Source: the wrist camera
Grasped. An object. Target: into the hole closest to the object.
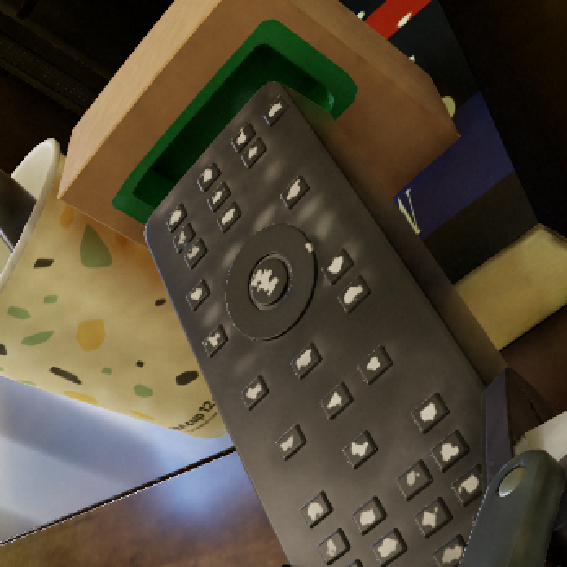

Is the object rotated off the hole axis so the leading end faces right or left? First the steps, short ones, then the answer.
Leading end at (232, 166)
50 mm back along its center line: (307, 299)
If it were straight, that would be at (241, 288)
The difference has a component of 66.3 px right
At about 4.38 px/mm, that's 66.3 / 4.38 = 15.1 mm
Its back end leans asin(15.1 / 50) = 18° that way, so its leading end points left
Final answer: left
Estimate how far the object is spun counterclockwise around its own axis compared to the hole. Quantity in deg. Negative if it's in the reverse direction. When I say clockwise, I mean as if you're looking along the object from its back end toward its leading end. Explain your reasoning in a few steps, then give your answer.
Across its leading end, its midline runs from (173, 233) to (296, 94)
Matched to the hole, that would run from (175, 234) to (294, 93)
So it's rolled about 2° clockwise
Final answer: -2
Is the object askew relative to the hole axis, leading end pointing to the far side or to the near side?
near side
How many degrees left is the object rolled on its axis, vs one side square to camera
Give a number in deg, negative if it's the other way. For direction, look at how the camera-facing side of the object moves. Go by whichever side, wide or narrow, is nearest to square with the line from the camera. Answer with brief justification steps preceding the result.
Across its leading end, its midline runs from (173, 233) to (296, 94)
Square to the camera, that would run from (147, 214) to (317, 119)
So it's rolled about 26° left
Final answer: +26
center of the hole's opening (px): (231, 146)
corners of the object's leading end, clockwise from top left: (266, 76), (323, 111), (203, 244), (142, 222)
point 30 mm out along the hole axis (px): (235, 208)
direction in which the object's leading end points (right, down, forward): [-0.42, -0.73, 0.55]
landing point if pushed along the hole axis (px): (230, 145)
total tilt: 20°
